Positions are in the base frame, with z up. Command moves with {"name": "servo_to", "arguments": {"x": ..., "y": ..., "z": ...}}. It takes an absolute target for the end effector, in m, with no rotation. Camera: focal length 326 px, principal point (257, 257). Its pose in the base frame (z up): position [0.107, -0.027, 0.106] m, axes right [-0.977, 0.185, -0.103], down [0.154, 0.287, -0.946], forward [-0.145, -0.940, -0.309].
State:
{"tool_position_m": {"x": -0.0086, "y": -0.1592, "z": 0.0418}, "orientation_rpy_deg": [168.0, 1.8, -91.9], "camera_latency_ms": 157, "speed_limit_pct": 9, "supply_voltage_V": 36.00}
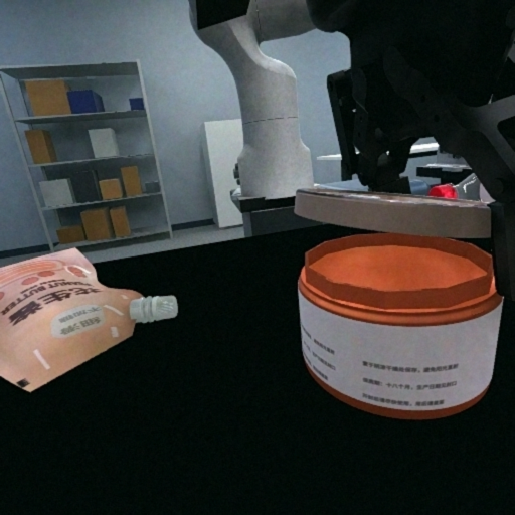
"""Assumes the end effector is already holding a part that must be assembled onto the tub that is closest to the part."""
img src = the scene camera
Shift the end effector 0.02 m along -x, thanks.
{"name": "servo_to", "arguments": {"x": -0.0286, "y": -0.1592, "z": 0.0418}}
